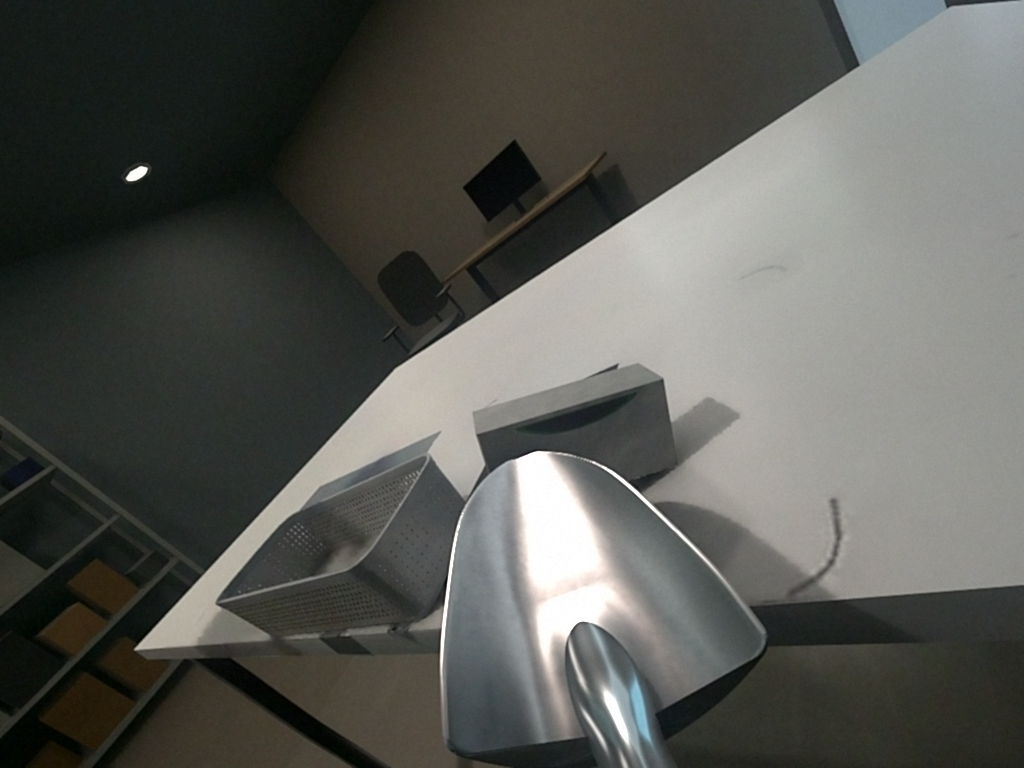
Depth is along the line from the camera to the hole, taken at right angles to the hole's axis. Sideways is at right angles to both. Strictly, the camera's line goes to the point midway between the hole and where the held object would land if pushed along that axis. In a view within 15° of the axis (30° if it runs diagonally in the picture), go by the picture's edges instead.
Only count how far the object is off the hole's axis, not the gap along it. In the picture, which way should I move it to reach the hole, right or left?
right
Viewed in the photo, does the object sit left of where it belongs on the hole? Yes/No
Yes
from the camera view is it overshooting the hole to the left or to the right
to the left
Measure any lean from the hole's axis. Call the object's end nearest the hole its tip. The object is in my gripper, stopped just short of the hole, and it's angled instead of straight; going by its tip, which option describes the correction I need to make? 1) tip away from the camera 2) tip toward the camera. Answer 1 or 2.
1
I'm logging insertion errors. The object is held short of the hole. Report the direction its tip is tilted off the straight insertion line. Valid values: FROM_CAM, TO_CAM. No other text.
TO_CAM
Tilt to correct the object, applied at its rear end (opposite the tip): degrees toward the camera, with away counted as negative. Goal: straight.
2°
